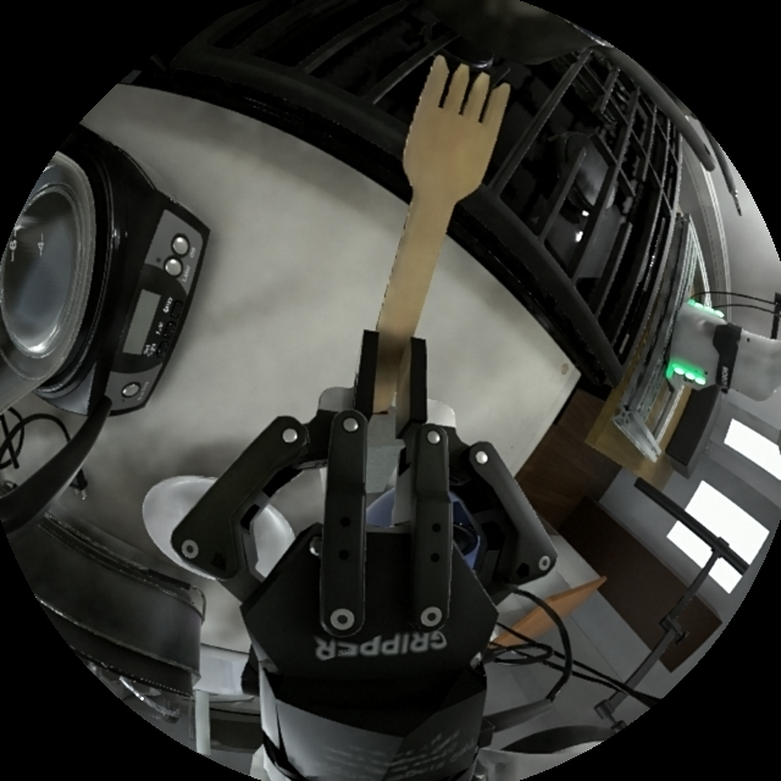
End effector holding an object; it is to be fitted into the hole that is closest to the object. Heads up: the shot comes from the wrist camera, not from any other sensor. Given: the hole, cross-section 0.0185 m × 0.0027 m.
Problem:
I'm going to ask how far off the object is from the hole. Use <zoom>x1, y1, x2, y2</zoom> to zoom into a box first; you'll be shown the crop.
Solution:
<zoom>290, 300, 420, 430</zoom>
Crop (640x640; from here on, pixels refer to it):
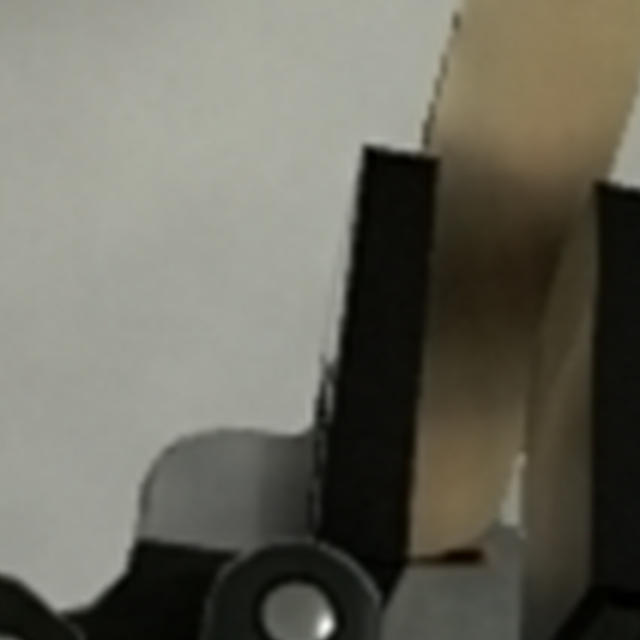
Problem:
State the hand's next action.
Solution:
Turn the object 3° counterclockwise, as seen from its tail end. Then guide it straight in.
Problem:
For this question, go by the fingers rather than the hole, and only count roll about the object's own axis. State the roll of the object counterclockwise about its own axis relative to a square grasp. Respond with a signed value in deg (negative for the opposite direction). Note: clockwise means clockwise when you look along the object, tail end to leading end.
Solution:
9
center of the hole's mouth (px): (406, 556)
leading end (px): (407, 551)
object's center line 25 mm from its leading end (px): (454, 387)
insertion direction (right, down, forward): [-0.24, 0.70, 0.67]
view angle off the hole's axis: 43°
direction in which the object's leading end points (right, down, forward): [-0.23, 0.69, 0.68]
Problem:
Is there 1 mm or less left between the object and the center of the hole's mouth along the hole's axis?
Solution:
yes
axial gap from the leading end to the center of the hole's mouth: 0.001 m
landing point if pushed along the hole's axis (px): (406, 555)
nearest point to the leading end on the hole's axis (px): (407, 552)
